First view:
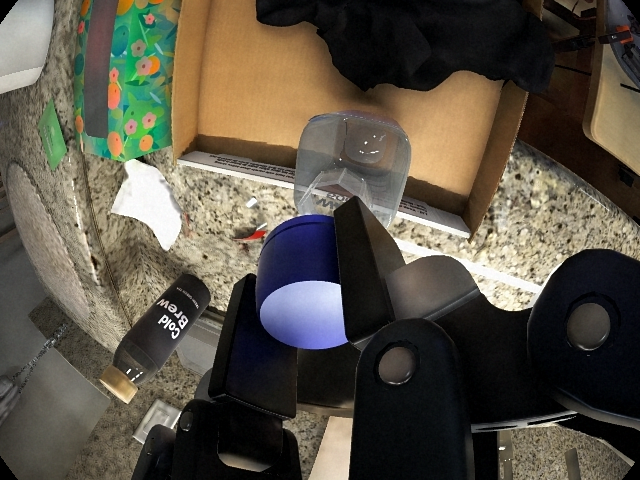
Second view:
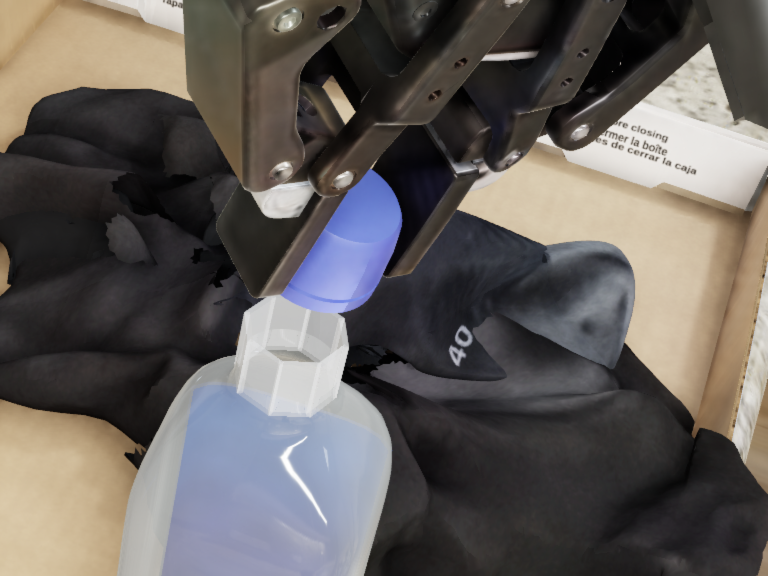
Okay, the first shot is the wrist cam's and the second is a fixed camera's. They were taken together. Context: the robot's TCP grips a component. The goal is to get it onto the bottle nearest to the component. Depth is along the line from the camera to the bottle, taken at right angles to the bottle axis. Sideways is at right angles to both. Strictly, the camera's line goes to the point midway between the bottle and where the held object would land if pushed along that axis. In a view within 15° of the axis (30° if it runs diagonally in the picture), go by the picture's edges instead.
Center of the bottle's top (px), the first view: [331, 213]
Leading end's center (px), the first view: [314, 261]
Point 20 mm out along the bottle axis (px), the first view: [319, 241]
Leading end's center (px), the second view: [311, 260]
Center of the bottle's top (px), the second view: [296, 329]
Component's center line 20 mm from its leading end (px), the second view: [345, 203]
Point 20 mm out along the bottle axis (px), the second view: [310, 266]
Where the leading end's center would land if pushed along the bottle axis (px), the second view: [293, 340]
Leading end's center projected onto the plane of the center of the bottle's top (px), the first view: [331, 222]
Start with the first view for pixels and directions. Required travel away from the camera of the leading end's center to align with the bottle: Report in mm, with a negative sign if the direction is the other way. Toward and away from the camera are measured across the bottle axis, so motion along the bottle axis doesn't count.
-3.5
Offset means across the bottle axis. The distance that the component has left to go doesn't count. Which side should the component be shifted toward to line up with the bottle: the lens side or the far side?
the lens side
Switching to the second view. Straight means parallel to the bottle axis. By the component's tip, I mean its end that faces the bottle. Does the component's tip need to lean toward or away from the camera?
It needs to lean toward the camera.
